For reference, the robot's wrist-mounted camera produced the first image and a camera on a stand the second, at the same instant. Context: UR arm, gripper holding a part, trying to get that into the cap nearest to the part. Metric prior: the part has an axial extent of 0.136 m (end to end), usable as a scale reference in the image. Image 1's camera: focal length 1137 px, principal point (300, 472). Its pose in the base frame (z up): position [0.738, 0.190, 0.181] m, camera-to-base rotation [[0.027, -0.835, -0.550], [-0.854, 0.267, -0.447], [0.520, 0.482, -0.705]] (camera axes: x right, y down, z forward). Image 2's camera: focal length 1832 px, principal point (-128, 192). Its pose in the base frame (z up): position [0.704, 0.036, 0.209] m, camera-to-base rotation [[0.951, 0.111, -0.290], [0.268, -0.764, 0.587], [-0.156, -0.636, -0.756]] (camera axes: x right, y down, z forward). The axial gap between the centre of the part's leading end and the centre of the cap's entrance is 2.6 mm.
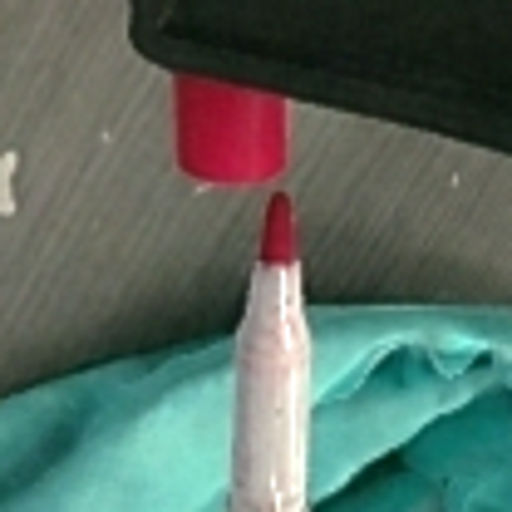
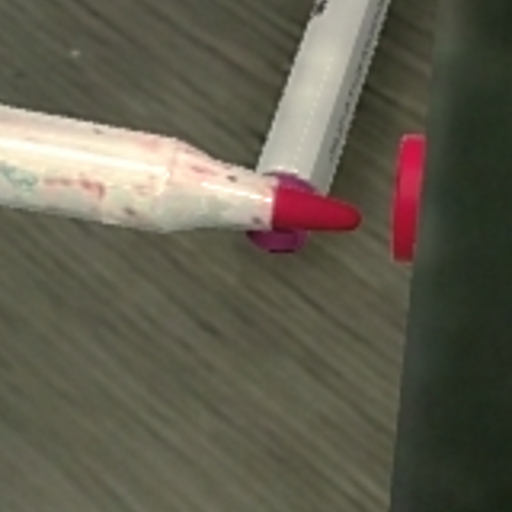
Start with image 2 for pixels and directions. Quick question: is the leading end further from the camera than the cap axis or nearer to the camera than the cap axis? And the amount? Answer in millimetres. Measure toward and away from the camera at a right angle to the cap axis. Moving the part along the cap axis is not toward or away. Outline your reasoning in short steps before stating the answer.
Image 2: leading end at (360, 221), cap at (397, 198)
Image 1: leading end at (279, 191), cap at (230, 165)
Let g be the gap along the axis, d the offset away from image 2's camera, and s the offset downward in image 2
s ≈ 2.1 mm
In image 2 it looks 2.8 mm out along the axis: 1.0 g - 0.04 d = 2.8
In image 1 it looks 4.9 mm across the axis (right is positive): -0.93 d + 0.38 s = 4.9
Solving: g = 2.6 mm, d = -4.4 mm
=> 4.4 mm nearer
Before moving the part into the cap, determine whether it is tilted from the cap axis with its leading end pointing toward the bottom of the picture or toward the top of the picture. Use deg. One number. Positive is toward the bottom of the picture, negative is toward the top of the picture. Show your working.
Leading end at (360, 221)
20 mm back along its center line: (123, 177)
If it were straight, that would be at (121, 199)
The difference has a component of 21.6 px toward the top of the picture
At about 11.66 px/mm, that's 21.6 / 11.66 = 1.9 mm
Its tail end leans asin(1.9 / 20) = 5° that way, so its leading end points toward the bottom of the picture
=> 5
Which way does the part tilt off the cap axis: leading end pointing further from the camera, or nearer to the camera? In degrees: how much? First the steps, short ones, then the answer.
Leading end at (360, 221)
20 mm back along its center line: (123, 177)
If it were straight, that would be at (121, 199)
The difference has a component of 1.2 px nearer to the camera
At about 2.17 px/mm, that's 1.2 / 2.17 = 0.6 mm
Its tail end leans asin(0.6 / 20) = 2° that way, so its leading end points further from the camera
=> 2 degrees further
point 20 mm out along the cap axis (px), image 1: (229, 346)
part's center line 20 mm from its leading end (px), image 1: (272, 374)
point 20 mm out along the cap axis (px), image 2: (161, 178)
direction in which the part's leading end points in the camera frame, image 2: [0.94, 0.18, -0.29]
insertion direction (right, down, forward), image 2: [0.94, 0.09, -0.32]
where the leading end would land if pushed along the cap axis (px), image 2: (393, 223)
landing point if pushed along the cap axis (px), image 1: (280, 165)
